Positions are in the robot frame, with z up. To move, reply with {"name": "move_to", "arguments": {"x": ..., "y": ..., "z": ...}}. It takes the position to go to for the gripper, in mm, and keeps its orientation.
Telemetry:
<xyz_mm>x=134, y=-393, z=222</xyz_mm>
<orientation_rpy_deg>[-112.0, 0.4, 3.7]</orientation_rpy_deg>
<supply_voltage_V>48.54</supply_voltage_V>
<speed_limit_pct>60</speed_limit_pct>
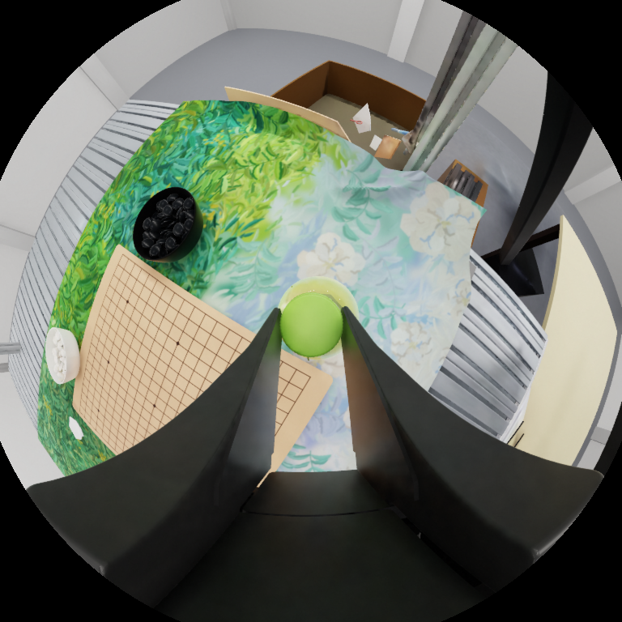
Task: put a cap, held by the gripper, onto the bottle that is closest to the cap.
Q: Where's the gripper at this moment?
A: x=134, y=-393, z=222
